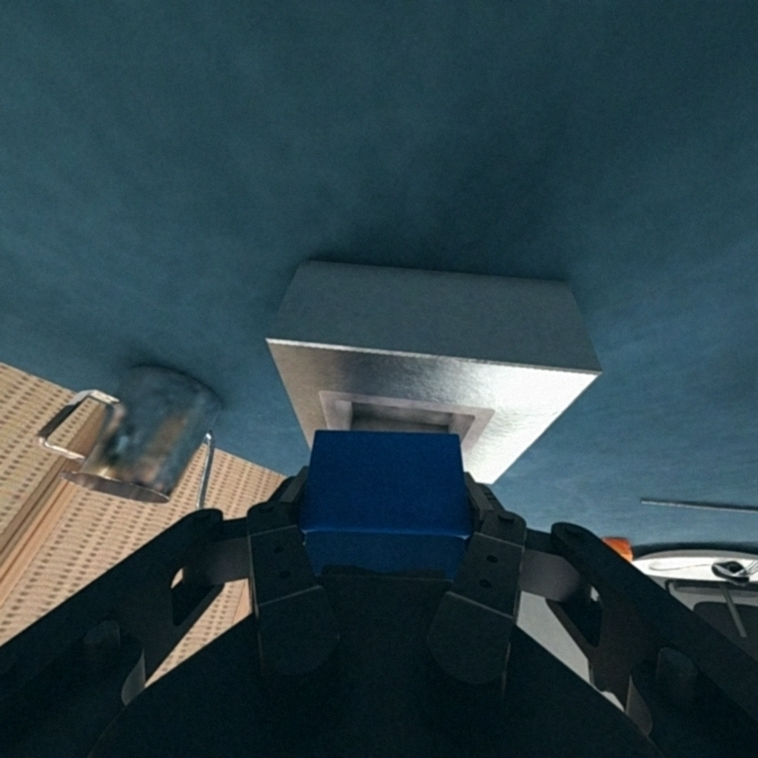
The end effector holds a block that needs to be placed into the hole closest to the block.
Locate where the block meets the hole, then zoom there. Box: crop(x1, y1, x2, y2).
crop(220, 400, 500, 680)
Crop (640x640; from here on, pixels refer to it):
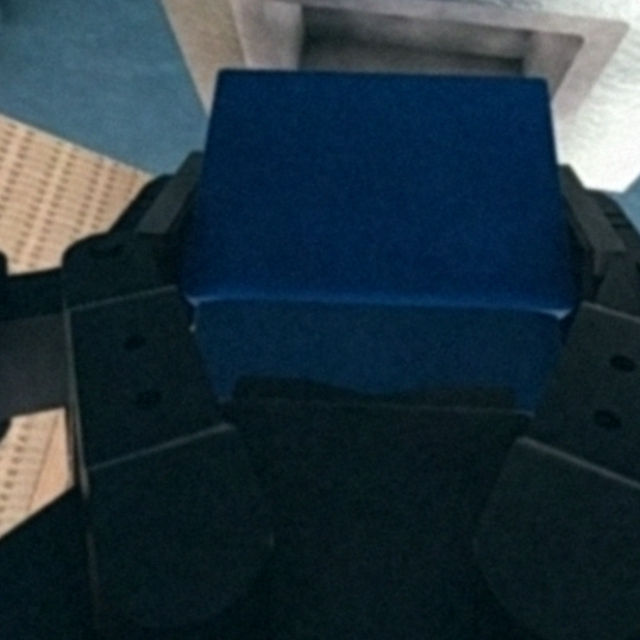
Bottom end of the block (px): [379, 134]
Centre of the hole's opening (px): [411, 88]
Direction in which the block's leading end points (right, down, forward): [0.03, -0.81, 0.58]
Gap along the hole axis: 12 mm
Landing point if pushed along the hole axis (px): [384, 87]
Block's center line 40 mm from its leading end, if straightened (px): [357, 332]
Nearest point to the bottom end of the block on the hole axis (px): [407, 136]

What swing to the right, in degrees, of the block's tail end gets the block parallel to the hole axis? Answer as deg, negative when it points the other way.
-5

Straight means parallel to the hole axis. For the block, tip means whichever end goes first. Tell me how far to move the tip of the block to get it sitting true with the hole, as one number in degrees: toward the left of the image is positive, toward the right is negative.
-5°

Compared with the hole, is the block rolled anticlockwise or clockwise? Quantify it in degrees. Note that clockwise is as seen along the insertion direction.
Anticlockwise, 1 deg

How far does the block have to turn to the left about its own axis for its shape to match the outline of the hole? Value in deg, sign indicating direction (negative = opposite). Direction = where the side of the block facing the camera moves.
-1
